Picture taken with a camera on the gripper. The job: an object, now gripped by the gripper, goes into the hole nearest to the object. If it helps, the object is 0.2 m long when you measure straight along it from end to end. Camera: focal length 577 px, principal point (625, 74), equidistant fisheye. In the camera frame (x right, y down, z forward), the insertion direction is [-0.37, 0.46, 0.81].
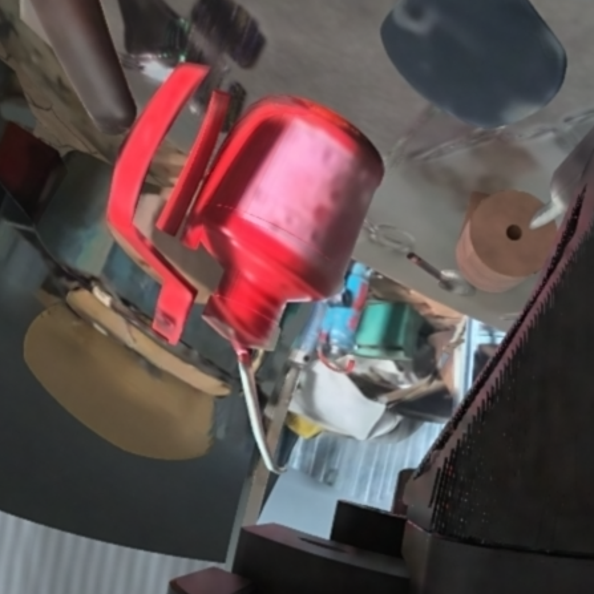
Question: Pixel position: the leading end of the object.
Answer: (531, 226)
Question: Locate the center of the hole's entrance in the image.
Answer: (514, 232)
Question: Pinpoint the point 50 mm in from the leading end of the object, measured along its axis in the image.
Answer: (561, 202)
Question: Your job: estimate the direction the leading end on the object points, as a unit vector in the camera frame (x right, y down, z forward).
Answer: [-0.35, 0.40, 0.85]
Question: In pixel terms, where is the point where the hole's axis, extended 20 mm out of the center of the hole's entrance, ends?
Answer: (523, 222)
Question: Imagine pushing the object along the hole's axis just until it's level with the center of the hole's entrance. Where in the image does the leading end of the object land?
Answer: (522, 235)
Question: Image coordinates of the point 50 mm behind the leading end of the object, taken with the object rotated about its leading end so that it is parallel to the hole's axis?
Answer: (564, 193)
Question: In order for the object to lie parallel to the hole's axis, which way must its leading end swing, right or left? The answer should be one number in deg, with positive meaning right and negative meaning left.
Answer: -1
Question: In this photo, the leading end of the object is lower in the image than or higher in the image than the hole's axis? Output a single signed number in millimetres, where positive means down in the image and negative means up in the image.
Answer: 0.8
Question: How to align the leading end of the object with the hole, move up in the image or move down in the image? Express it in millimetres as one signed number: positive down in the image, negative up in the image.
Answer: -0.8
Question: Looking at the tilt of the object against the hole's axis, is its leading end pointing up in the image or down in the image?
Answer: up
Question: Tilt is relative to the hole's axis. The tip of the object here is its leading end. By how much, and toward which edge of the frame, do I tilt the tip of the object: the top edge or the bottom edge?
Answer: 4° toward the bottom edge
